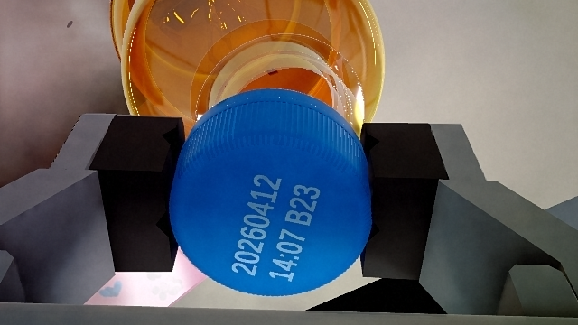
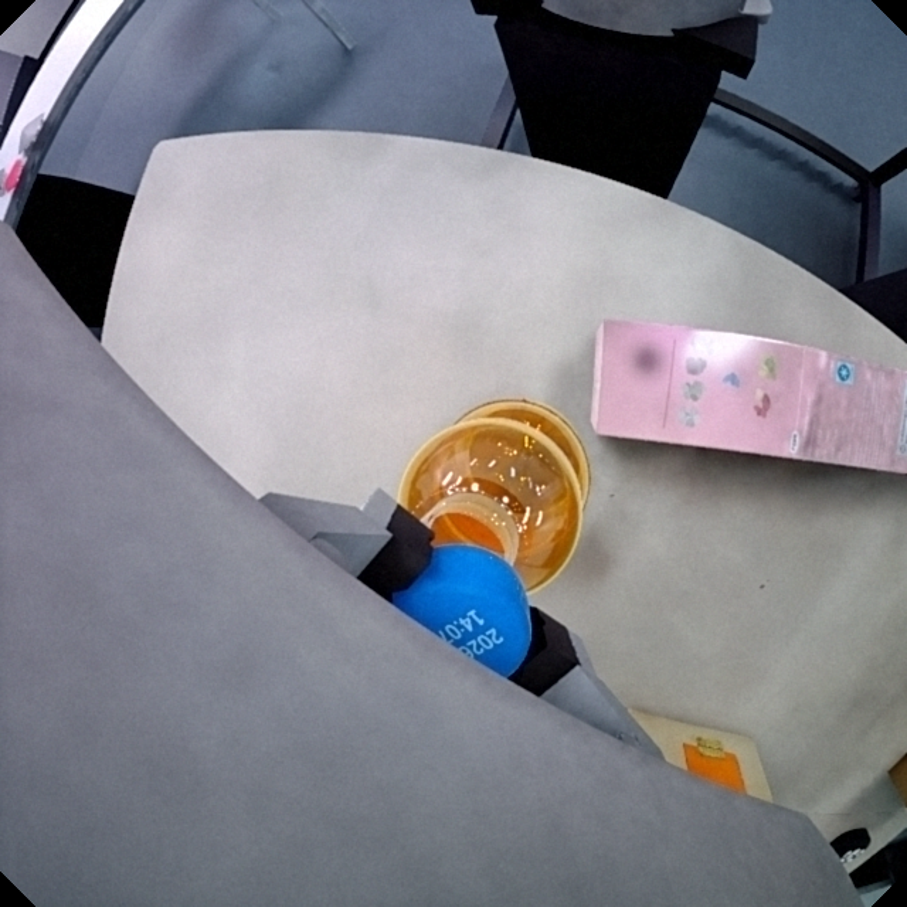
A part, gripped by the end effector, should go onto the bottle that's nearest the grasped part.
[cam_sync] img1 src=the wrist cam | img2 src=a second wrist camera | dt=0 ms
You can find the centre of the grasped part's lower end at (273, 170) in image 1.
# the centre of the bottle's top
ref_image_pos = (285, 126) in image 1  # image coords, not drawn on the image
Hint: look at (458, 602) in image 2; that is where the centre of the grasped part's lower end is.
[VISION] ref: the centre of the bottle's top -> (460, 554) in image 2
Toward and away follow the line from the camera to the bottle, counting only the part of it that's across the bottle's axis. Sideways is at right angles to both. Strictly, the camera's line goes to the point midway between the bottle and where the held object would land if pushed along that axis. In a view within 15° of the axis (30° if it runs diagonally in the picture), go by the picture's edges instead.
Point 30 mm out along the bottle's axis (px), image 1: (330, 209)
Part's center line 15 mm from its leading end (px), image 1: (269, 230)
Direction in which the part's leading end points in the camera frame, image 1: [0.02, -0.52, 0.85]
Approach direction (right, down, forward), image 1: [-0.21, -0.43, 0.88]
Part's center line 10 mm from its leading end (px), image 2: (456, 631)
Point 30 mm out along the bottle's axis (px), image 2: (416, 617)
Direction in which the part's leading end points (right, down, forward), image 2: [0.04, -0.24, 0.97]
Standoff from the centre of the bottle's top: 16.8 mm
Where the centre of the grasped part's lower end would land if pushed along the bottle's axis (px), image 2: (476, 569)
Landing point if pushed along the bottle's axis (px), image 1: (255, 128)
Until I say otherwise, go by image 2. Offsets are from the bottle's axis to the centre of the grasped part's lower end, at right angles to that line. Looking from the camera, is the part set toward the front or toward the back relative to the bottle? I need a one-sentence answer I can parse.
It is set toward the back.
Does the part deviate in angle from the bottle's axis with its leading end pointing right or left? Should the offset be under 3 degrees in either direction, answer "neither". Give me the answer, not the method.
Left
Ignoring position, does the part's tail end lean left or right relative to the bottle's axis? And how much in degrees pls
Right, 14 degrees
